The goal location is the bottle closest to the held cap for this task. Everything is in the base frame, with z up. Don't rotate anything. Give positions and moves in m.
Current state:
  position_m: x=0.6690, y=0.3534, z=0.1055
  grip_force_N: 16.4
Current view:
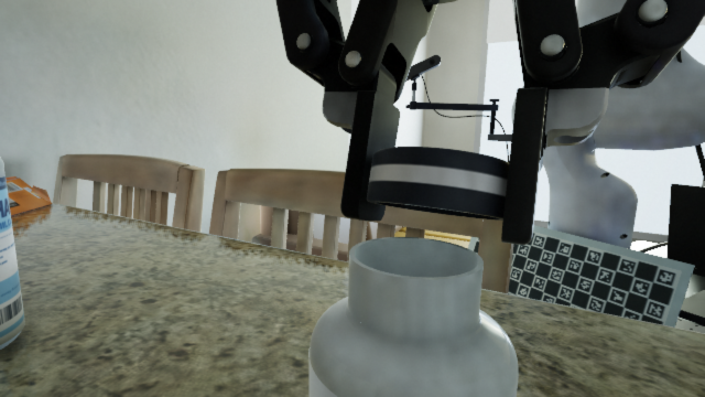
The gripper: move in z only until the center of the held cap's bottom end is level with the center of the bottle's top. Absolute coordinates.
x=0.6690, y=0.3534, z=0.0983
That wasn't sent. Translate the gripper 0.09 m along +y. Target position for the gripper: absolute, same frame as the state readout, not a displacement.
x=0.6690, y=0.4434, z=0.1055
